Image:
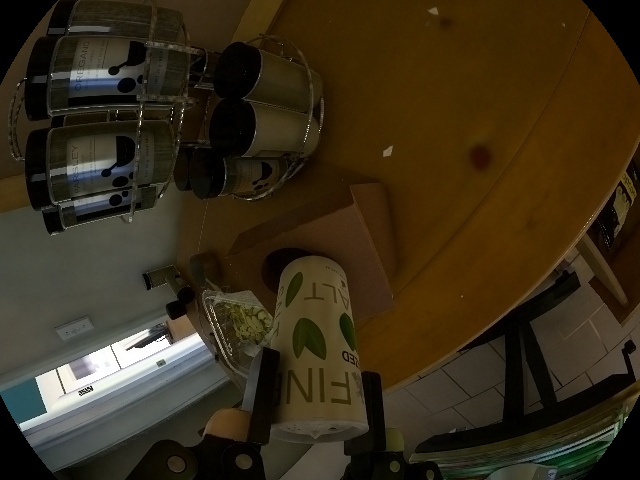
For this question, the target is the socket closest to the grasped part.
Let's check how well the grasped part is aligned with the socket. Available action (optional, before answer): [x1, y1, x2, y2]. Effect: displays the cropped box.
[160, 210, 430, 480]
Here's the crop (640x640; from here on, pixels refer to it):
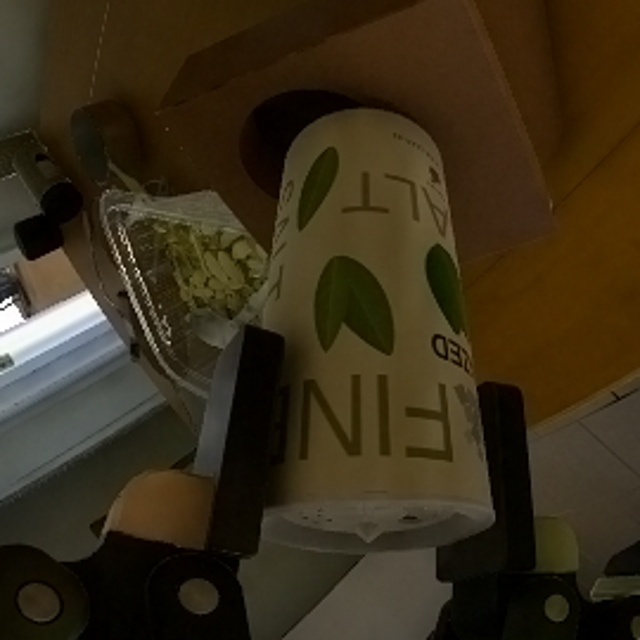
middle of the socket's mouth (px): [315, 155]
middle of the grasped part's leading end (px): [363, 167]
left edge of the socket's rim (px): [238, 145]
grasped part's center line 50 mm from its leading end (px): [364, 331]
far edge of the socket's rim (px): [310, 210]
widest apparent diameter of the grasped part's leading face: 153 px
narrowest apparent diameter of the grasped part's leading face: 115 px
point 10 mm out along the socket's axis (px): [311, 180]
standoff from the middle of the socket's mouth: 0.003 m
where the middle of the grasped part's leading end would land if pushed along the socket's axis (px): [363, 159]
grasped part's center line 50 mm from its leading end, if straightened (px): [352, 328]
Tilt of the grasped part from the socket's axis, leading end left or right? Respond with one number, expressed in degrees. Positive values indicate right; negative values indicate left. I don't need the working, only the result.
-3
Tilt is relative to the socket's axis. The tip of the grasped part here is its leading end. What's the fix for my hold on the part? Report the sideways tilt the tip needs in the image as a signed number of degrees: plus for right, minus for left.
3°
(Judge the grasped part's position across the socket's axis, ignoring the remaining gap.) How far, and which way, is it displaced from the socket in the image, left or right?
13 mm right
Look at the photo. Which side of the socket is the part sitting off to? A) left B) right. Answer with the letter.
B
